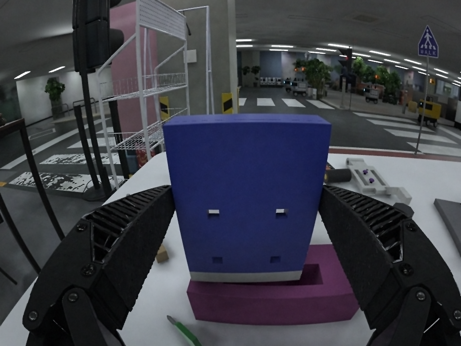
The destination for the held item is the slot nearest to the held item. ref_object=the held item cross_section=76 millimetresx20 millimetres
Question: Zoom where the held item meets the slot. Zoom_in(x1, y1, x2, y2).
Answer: zoom_in(60, 66, 340, 346)
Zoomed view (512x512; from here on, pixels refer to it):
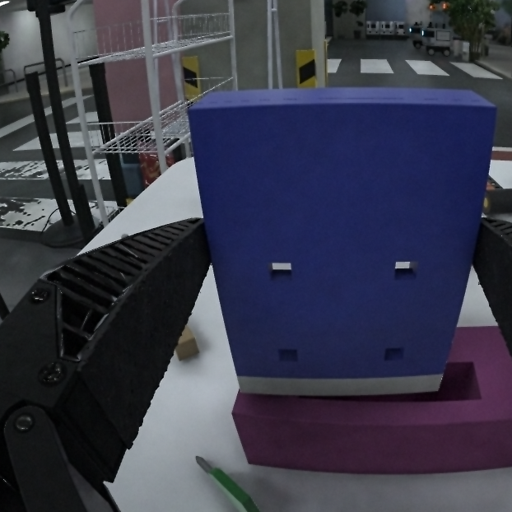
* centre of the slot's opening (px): [386, 381]
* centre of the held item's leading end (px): [339, 376]
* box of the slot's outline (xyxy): [287, 358, 481, 399]
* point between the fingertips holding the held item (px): [341, 207]
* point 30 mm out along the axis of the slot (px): [393, 330]
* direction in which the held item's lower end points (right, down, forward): [0.03, 0.90, 0.44]
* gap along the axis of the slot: 4.2 mm
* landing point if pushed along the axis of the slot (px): [339, 382]

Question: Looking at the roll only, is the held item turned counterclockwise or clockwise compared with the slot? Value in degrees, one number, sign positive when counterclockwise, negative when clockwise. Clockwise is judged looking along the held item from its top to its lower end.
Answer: 4

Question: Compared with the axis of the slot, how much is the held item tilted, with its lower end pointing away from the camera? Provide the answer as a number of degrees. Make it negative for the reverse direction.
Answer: 0
